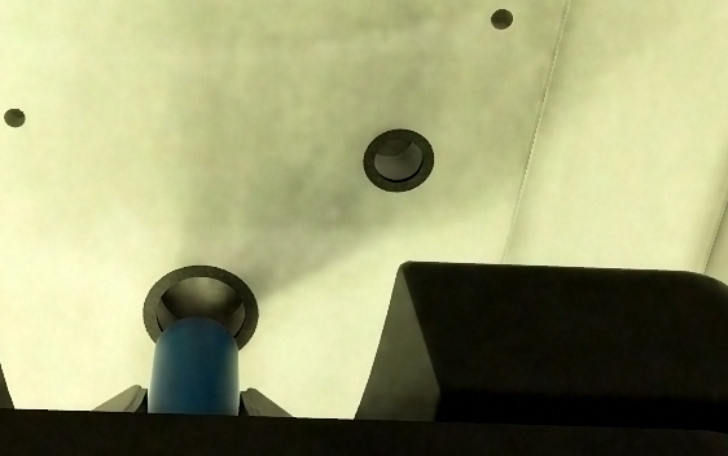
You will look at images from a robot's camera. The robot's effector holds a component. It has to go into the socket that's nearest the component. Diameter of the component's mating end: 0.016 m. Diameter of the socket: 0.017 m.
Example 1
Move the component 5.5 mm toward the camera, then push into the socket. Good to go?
No. Tilt the component's tail end 8° away from the camera, pivoting on its leading end. Then make that move, and guide it straight in.
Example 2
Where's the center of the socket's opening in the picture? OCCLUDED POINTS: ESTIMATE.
(200, 315)
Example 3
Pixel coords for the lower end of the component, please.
(196, 353)
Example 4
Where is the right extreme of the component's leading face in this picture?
(238, 355)
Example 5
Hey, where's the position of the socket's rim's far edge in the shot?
(198, 352)
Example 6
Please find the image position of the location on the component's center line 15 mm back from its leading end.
(193, 402)
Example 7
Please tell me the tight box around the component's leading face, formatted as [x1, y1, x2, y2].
[154, 315, 238, 391]
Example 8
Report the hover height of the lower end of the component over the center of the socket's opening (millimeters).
4.2 mm
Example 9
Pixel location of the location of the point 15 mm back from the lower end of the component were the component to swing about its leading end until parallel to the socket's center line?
(192, 412)
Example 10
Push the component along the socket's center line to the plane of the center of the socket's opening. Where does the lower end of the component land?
(197, 338)
